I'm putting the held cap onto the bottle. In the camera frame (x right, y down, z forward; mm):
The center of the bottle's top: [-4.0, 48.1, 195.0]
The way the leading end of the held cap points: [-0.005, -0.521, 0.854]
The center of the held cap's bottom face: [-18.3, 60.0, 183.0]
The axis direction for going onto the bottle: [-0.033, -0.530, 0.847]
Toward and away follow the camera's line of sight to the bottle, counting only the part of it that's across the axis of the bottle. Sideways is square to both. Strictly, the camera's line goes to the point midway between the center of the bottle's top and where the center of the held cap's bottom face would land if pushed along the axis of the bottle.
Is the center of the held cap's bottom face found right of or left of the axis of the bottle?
left
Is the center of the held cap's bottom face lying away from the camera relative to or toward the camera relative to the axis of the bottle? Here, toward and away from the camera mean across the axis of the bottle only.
away
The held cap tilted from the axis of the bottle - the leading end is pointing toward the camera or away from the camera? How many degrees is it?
away, 1 degree
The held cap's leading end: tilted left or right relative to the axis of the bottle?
right
